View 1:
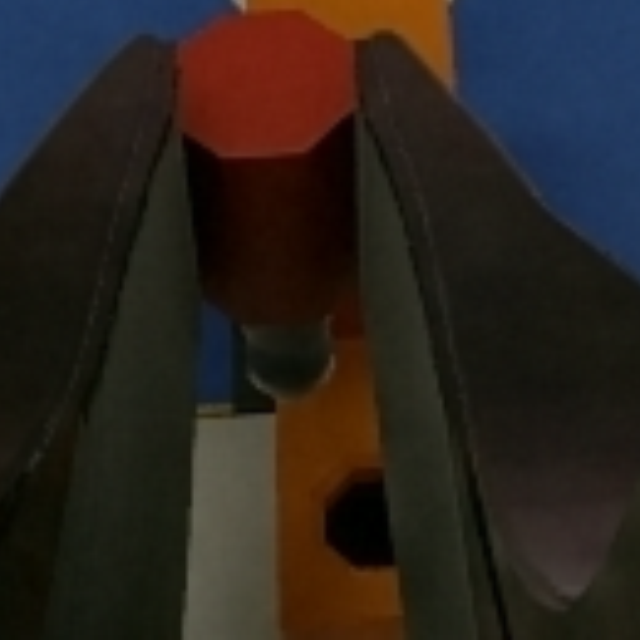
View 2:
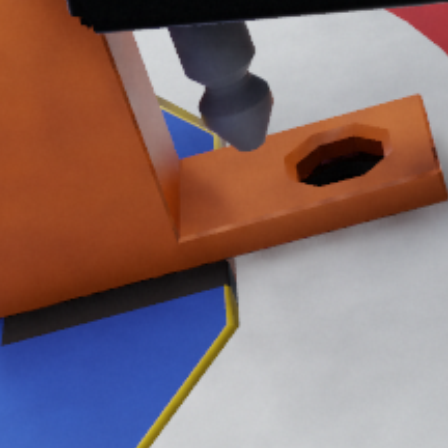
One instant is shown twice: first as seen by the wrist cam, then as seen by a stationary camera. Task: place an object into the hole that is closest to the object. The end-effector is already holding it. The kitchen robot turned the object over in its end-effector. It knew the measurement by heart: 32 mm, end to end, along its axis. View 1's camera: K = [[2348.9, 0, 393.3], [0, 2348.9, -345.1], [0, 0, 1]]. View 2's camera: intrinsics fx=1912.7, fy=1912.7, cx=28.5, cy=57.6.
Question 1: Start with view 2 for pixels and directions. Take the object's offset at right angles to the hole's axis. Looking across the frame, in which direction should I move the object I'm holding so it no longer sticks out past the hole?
To the right.
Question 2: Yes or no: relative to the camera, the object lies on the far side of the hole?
No
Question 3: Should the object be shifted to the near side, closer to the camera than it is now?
No
